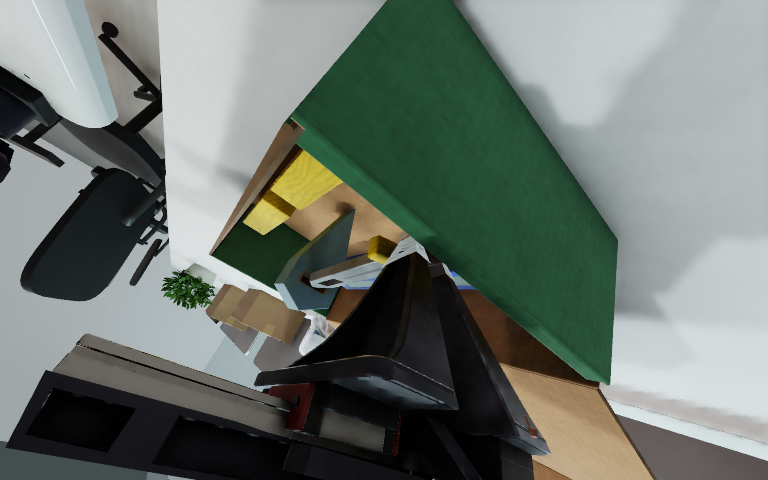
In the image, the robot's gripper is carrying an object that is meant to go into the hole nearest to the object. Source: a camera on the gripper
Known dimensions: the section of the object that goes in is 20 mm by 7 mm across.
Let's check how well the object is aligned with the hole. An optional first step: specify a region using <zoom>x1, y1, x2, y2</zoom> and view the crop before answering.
<zoom>280, 250, 380, 350</zoom>
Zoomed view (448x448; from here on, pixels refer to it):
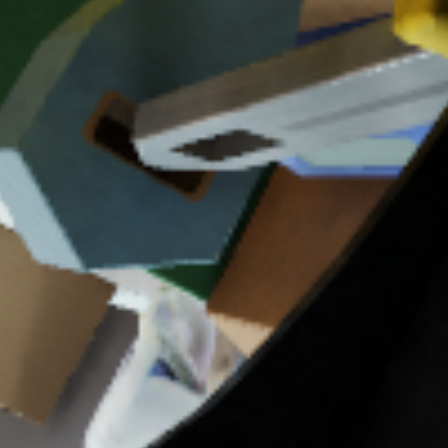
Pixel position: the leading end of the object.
(155, 146)
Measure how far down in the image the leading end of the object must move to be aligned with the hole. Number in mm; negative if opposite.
0
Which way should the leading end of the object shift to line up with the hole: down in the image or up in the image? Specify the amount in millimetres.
0 mm
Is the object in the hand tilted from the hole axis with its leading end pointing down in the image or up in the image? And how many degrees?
down, 7°
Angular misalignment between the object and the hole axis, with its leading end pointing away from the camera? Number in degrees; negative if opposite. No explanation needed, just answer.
-9
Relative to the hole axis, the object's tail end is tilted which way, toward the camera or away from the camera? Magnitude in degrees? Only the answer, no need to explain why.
away, 9°
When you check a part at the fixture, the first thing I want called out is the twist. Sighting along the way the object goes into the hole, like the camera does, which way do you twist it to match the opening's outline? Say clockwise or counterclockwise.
clockwise
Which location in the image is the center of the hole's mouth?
(154, 146)
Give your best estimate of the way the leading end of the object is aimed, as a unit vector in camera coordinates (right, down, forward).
[-0.67, 0.25, 0.69]
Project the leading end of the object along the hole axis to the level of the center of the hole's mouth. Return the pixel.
(151, 146)
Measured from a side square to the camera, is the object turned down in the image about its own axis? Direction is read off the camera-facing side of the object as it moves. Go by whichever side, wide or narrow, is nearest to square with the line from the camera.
no
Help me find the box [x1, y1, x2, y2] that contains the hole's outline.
[89, 95, 215, 197]
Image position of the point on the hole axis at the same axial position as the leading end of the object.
(157, 146)
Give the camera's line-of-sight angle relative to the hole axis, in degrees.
20°
